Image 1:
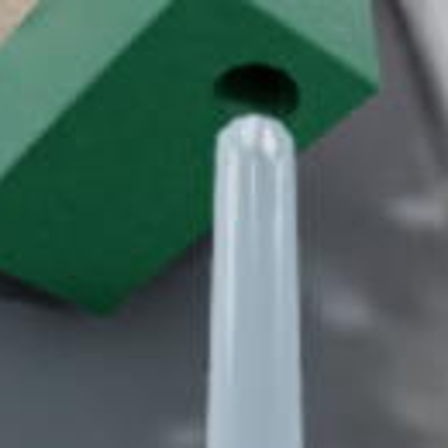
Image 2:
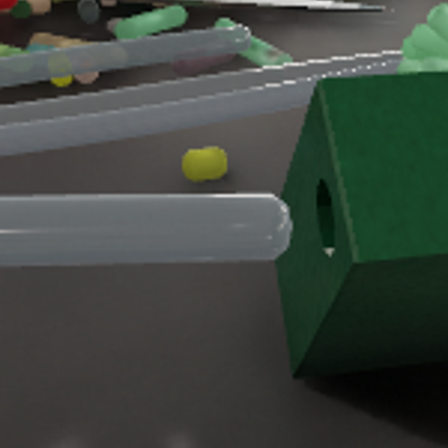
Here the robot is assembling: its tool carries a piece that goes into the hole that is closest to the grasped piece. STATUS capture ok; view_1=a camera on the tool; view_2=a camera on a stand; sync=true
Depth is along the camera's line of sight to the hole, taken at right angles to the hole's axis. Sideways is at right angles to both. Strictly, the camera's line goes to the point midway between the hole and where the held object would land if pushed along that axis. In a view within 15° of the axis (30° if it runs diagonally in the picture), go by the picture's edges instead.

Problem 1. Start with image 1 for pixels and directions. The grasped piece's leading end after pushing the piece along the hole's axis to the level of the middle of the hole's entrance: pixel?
[253, 103]

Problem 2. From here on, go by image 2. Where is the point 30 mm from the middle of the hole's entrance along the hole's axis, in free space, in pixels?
[49, 241]

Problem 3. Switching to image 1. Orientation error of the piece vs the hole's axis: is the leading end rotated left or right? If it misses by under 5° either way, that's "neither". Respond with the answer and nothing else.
neither

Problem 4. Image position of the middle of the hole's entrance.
[255, 96]

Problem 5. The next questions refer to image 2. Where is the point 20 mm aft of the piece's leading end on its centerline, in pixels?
[109, 229]

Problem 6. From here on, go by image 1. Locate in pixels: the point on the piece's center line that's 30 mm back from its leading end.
[255, 379]

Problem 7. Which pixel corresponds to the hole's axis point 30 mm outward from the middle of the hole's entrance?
[262, 350]

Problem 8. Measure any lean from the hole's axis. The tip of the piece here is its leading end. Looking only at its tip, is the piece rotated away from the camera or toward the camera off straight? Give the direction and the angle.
Away from the camera, 4°

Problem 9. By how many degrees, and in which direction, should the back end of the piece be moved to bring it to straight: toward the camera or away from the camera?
4°, away from the camera

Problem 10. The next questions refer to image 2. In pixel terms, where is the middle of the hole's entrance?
[325, 216]

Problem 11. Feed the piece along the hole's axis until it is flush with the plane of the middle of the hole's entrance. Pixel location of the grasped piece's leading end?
[325, 222]

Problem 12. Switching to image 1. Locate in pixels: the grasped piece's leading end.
[254, 130]

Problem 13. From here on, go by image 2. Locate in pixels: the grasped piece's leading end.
[291, 225]
